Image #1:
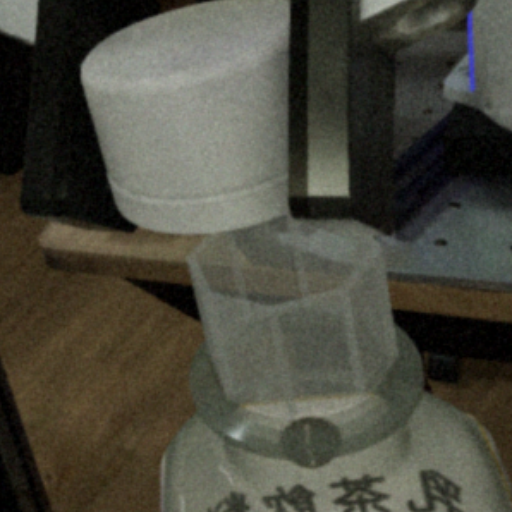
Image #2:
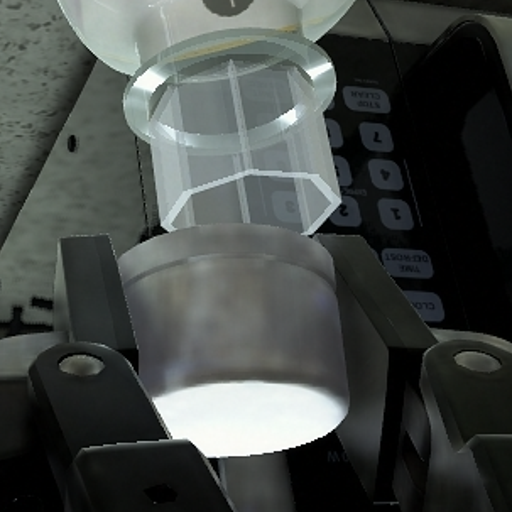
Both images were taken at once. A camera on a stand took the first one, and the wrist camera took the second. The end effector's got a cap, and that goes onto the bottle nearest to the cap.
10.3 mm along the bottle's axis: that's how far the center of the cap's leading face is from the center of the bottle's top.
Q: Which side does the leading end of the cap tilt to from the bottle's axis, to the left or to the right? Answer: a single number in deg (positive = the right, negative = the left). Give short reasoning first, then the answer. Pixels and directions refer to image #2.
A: Leading end at (219, 272)
20 mm back along its center line: (231, 410)
If it were straight, that would be at (240, 409)
The difference has a component of 8.7 px to the left
At about 7.58 px/mm, that's 8.7 / 7.58 = 1.1 mm
Its tail end leans asin(1.1 / 20) = 3° that way, so its leading end points to the right
Final answer: +3
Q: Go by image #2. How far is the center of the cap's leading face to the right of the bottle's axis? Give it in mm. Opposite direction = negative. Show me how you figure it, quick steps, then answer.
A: Leading end at (219, 272), bottle at (250, 214)
Gap along the axis ≈ 10.3 mm
Pushed straight on, it lands at (209, 208)
Its miss has a component of 40.0 px to the left
Scale that way ≈ 6.87 px/mm
Offset = 40.0 / 6.87 = 5.8 mm
Final answer: -5.8
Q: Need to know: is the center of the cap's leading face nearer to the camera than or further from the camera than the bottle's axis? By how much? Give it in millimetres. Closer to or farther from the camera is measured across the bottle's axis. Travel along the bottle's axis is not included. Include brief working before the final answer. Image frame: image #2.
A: Image #2: leading end at (219, 272), bottle at (250, 214)
Image #1: leading end at (227, 178), bottle at (280, 252)
Let g be the gap along the axis, d the offset away from image #2's camera, and s the offset to the right in image #2
s ≈ -5.8 mm
In image #2 it looks 7.4 mm out along the axis: 0.89 g + 0.45 d + 0.01 s = 7.4
In image #1 it looks 11.2 mm out along the axis: 0.83 g - 0.55 d - 0.08 s = 11.2
Solving: g = 10.4 mm, d = -3.9 mm
Final answer: 3.9 mm nearer
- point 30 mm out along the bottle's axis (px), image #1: (242, 55)
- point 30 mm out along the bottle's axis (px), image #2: (284, 409)
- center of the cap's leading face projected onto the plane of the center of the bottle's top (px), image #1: (240, 240)
